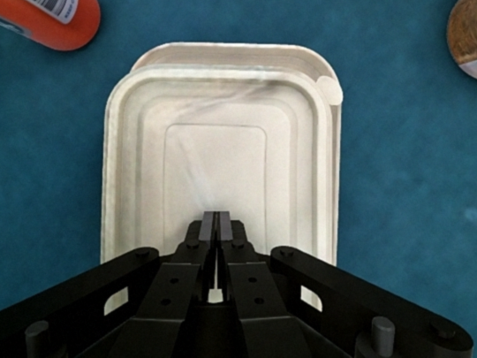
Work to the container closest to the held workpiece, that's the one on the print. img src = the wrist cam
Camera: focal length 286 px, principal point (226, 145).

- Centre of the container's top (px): (230, 196)
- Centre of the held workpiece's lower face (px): (221, 225)
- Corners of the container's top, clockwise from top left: (125, 40), (343, 46), (332, 346), (121, 342)
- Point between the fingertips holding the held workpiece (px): (216, 233)
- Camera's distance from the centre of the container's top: 18.1 cm
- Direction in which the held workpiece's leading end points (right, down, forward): [-0.03, 0.02, 1.00]
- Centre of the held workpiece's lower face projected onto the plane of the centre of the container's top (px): (221, 219)
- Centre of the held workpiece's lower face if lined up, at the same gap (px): (231, 200)

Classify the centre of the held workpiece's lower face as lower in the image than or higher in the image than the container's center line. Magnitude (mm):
Lower, 14 mm

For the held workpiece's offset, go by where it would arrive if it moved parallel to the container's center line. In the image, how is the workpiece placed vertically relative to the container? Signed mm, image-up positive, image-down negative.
-14 mm

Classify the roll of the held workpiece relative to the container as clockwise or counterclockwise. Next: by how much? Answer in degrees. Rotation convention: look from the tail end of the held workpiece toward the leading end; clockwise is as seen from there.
Clockwise, 1 degree

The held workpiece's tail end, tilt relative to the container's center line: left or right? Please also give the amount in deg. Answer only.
Right, 1 degree

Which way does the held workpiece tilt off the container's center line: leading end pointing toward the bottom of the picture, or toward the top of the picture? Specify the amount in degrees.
Down, 3 degrees

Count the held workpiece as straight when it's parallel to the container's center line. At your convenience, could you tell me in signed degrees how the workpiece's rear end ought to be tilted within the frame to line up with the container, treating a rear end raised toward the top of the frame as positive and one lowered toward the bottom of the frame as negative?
-3°
